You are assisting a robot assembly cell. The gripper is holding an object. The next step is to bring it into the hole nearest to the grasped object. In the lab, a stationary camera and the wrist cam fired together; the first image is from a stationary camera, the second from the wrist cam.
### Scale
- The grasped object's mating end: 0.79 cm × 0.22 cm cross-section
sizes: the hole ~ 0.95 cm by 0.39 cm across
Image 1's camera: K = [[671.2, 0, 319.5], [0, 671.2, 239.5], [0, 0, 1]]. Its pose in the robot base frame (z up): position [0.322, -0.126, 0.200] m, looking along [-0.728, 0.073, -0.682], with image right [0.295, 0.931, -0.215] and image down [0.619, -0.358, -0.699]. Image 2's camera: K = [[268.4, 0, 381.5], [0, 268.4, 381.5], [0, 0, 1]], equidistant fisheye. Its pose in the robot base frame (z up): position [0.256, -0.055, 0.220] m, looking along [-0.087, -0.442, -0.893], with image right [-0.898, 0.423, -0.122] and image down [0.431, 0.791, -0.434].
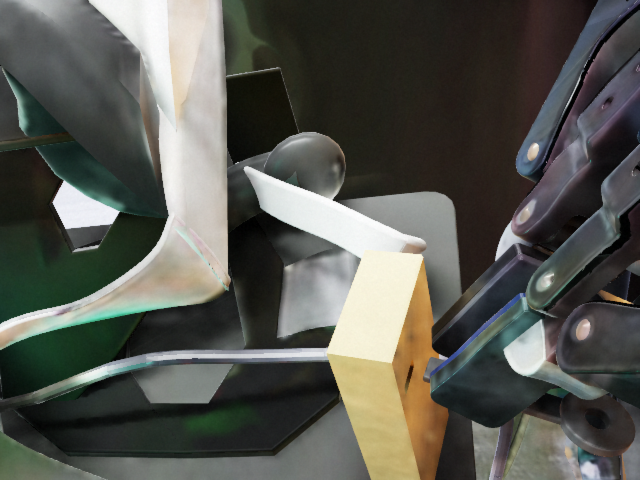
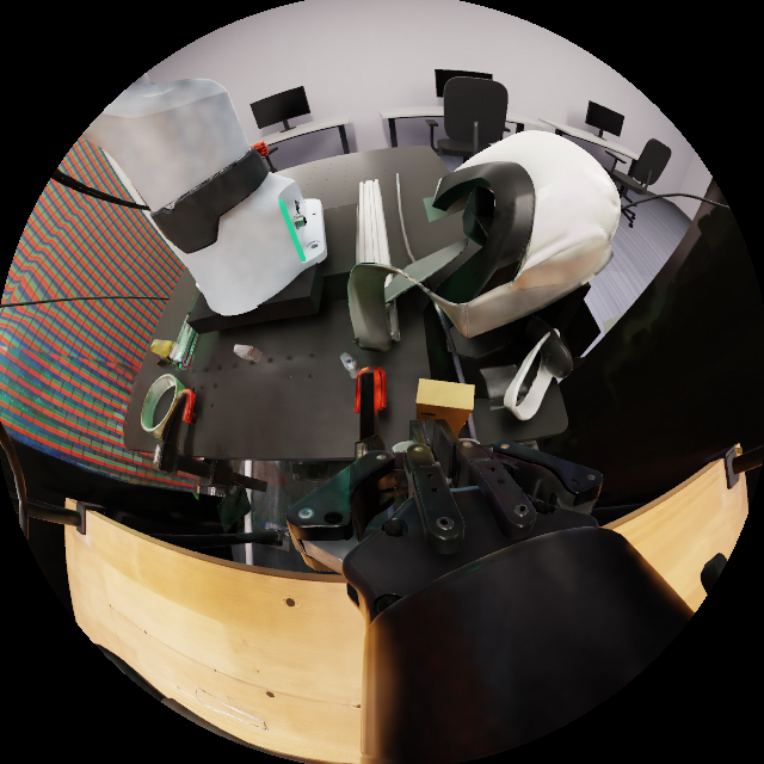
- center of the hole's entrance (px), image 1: [409, 376]
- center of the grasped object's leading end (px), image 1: [425, 368]
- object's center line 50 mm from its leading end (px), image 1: [622, 430]
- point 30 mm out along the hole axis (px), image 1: [526, 395]
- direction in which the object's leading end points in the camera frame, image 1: [-0.94, -0.27, 0.23]
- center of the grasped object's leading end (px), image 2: [431, 419]
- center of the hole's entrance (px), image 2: [428, 414]
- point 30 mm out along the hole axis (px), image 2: [422, 457]
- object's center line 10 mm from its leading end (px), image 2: [428, 434]
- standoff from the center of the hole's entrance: 4 mm
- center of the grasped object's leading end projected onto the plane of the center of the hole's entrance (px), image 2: [432, 413]
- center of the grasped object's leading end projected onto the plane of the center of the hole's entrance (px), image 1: [410, 365]
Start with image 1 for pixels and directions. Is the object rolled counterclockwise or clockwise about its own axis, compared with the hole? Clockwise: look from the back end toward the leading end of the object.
clockwise
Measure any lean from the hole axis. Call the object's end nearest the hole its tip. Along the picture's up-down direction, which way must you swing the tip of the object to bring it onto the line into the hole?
Downward
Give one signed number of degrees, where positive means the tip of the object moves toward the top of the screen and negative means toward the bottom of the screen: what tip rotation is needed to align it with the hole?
-9
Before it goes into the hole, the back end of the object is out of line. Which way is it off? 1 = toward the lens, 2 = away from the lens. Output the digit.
2
